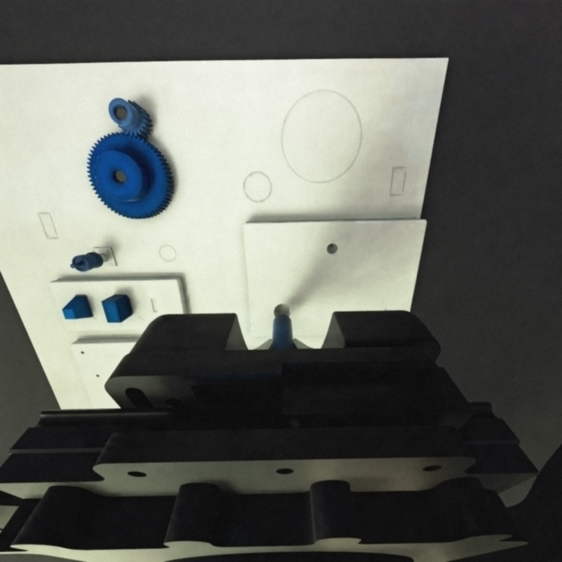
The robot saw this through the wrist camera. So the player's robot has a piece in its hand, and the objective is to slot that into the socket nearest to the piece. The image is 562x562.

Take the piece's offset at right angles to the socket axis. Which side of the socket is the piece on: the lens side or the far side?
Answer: the far side
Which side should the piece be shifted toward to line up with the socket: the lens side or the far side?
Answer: the lens side
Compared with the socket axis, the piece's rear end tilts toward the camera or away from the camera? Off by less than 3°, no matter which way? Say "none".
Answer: none
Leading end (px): (282, 322)
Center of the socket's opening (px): (282, 312)
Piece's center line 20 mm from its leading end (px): (282, 335)
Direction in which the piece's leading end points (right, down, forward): [0.00, -0.34, 0.94]
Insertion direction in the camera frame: [-0.01, -0.31, 0.95]
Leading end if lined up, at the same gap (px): (282, 320)
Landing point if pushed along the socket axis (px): (282, 314)
